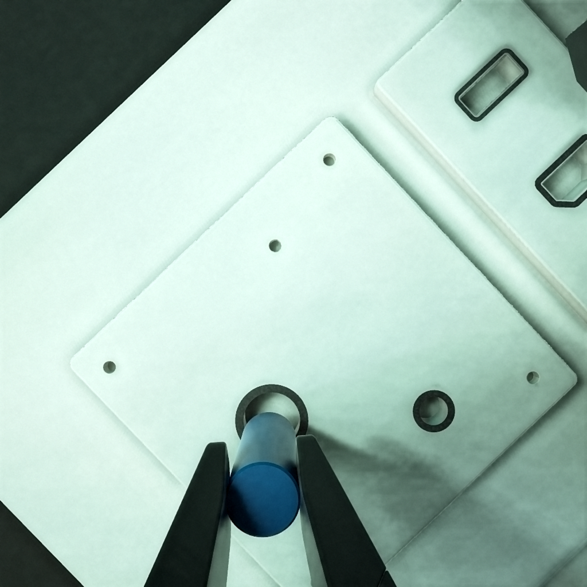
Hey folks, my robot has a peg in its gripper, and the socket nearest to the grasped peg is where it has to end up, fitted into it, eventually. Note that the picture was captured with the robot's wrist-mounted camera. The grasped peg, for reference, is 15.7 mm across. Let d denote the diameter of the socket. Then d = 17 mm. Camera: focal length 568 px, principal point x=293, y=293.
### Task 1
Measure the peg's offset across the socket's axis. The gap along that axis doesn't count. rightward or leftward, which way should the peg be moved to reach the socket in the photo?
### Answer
rightward

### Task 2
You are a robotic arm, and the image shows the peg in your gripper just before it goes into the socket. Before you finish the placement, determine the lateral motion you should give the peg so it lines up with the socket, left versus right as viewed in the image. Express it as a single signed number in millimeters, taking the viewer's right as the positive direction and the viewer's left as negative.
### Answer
+0.7 mm

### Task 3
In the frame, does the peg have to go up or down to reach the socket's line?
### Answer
It has to go up in the frame.
